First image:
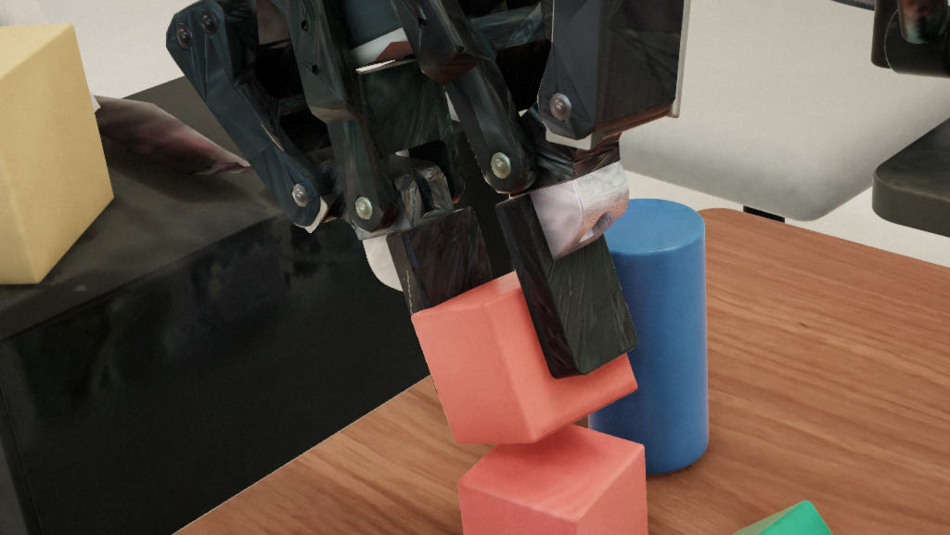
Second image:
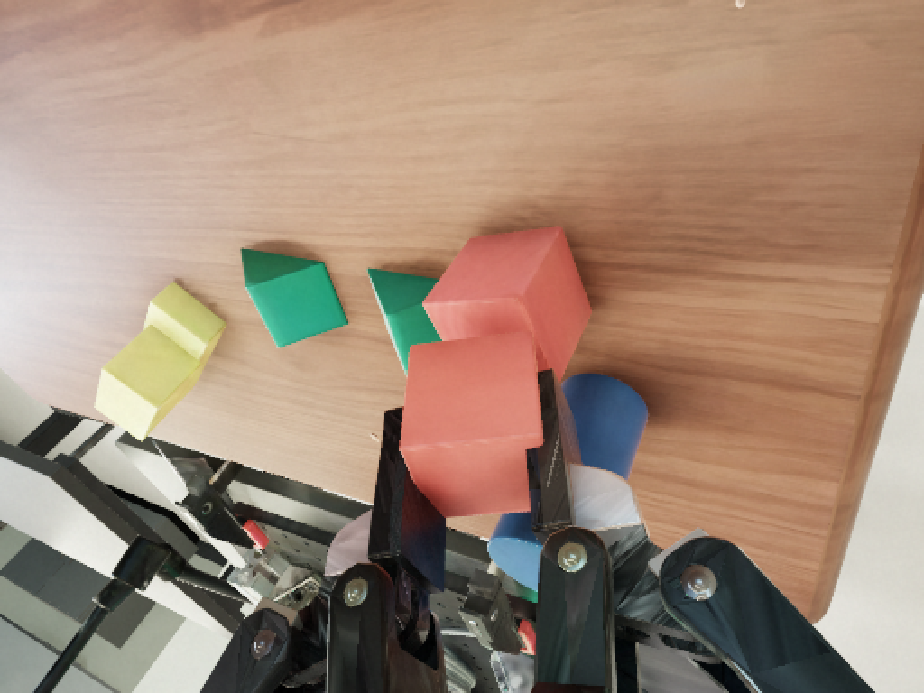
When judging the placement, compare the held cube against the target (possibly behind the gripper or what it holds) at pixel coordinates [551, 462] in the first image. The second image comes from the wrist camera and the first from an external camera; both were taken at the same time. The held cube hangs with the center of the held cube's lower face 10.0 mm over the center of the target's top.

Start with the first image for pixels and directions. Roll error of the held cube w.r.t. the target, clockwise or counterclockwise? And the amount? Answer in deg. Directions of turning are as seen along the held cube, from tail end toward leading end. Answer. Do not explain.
clockwise, 15.8 degrees
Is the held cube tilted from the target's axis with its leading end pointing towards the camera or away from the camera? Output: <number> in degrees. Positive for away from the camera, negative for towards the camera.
-21.2
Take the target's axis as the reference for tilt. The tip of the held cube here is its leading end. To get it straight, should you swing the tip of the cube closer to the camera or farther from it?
farther
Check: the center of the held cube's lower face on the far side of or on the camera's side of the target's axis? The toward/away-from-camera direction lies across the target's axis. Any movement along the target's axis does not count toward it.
far side
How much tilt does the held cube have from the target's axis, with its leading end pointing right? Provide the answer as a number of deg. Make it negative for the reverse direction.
13.8
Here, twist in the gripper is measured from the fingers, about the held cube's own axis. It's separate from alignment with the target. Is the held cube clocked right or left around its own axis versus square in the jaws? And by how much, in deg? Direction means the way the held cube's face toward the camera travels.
left, 12.3 degrees
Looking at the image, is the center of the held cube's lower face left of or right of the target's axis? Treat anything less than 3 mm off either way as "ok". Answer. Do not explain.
ok
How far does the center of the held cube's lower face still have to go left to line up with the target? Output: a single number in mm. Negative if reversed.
0
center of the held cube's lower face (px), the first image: [546, 417]
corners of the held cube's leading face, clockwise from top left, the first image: [453, 445], [557, 393], [640, 389], [532, 445]
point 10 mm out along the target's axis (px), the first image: [548, 422]
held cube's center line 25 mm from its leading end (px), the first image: [507, 305]
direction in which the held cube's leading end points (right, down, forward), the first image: [0.32, 0.94, 0.09]
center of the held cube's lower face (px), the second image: [479, 377]
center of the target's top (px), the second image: [489, 345]
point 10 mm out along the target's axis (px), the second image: [472, 373]
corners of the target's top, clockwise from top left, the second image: [419, 303], [519, 297], [559, 388], [464, 384]
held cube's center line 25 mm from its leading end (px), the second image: [482, 465]
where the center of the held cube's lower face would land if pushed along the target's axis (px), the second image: [495, 349]
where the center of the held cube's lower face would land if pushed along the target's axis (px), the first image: [549, 456]
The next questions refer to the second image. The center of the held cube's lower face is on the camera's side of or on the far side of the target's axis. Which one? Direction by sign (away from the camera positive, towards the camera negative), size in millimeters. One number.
0
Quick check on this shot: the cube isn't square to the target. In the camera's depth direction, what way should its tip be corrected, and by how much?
Toward the camera, 9.8°
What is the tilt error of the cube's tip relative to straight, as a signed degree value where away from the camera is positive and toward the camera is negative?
+9.8°
